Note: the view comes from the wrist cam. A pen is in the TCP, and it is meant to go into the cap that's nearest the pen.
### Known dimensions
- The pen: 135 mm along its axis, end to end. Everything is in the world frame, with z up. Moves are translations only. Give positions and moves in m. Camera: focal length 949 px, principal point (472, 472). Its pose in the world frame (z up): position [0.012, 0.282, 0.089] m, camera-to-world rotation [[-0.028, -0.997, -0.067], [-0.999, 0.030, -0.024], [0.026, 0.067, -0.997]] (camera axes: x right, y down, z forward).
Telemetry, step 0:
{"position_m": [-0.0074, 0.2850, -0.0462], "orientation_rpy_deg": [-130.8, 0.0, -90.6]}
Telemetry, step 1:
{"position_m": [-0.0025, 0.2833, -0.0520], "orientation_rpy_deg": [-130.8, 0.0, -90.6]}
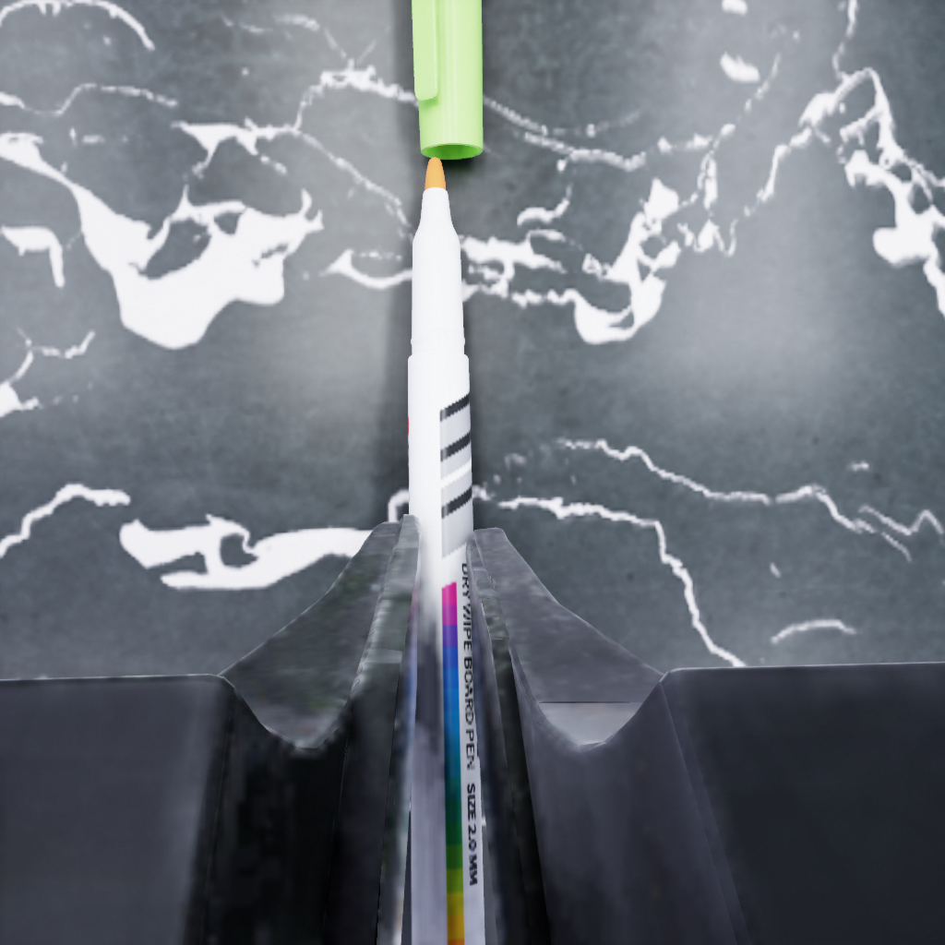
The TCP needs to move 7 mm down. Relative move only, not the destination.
[0.0000, 0.0000, -0.0070]

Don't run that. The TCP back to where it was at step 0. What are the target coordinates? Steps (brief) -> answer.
Now at [-0.0025, 0.2833, -0.0520]
Move by [-0.0049, 0.0017, 0.0058]
x: -0.0025 - 0.0049 = -0.0074
y: 0.2833 + 0.0017 = 0.2850
z: -0.0520 + 0.0058 = -0.0462
=> [-0.0074, 0.2850, -0.0462]
